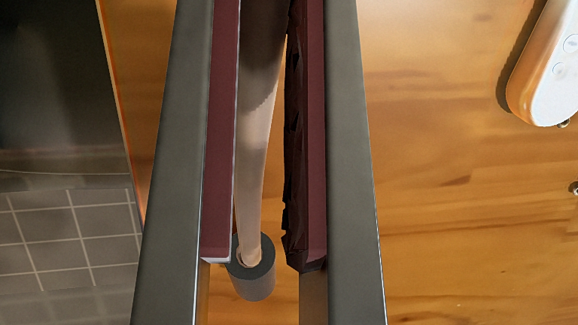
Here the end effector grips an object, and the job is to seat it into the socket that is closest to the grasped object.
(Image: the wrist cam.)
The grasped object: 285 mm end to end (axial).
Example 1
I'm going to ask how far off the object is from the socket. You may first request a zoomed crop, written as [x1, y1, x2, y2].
[190, 200, 300, 310]
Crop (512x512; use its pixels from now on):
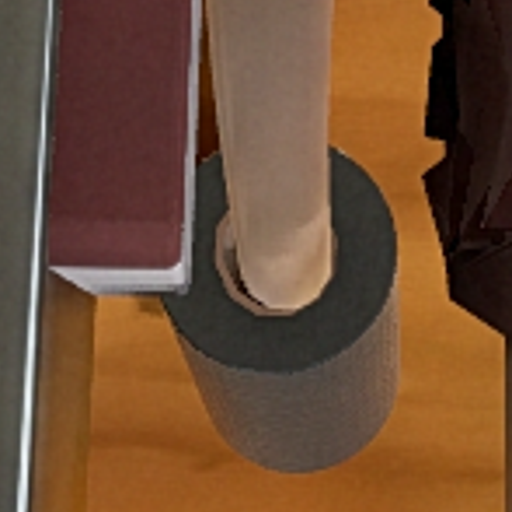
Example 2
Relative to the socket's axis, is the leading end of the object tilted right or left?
Left
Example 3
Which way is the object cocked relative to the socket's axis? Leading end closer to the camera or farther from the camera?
Farther
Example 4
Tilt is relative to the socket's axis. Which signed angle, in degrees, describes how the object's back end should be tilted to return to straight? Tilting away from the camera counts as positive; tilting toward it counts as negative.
+2°
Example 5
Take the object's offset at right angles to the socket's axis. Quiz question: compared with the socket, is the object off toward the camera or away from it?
Toward it
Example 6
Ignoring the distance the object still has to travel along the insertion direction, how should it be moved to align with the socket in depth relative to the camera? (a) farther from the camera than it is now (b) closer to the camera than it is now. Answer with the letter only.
a
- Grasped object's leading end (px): [285, 263]
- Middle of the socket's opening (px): [275, 249]
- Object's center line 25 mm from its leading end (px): [280, 185]
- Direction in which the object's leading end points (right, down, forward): [-0.06, 0.45, 0.89]
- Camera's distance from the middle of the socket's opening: 22.4 cm
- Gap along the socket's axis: 24.7 mm
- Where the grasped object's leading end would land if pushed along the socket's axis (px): [298, 329]
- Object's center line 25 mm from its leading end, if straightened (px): [268, 178]
